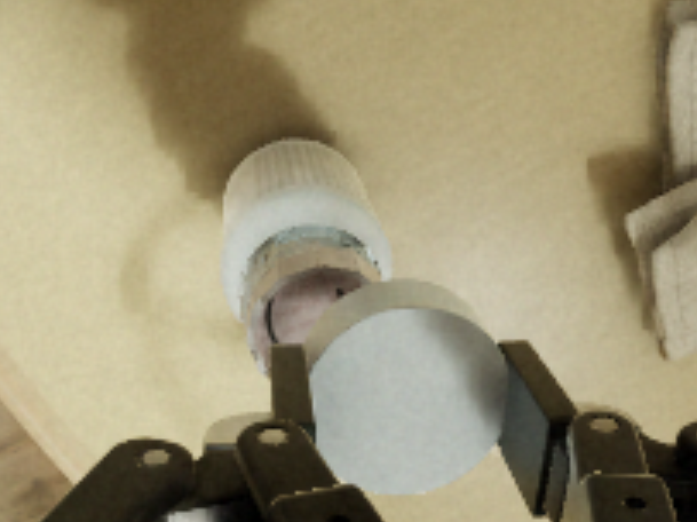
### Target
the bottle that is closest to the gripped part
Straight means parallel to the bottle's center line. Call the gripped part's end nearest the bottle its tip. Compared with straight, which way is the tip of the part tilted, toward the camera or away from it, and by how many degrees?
Away from the camera, 7°

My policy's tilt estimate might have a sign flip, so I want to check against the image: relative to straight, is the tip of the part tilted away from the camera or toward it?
The tip is tilted away from the camera.

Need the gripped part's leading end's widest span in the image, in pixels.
197 px

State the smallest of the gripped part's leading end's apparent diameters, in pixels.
175 px

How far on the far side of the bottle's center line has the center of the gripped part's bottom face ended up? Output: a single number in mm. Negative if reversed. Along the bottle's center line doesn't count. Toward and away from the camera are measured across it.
-0.5

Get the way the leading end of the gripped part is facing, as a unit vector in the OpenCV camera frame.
[-0.02, -0.35, 0.94]

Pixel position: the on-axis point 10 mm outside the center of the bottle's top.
x=327, y=354

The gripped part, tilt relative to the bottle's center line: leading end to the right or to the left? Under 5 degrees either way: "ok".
ok

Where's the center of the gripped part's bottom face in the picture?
x=397, y=372

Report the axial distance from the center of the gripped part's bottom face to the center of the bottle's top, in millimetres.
26.0 mm

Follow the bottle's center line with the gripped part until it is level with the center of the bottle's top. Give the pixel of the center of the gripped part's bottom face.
x=378, y=317

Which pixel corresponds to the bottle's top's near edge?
x=302, y=267

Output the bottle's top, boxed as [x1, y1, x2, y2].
[246, 265, 397, 397]

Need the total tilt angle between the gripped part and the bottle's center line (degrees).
7 degrees
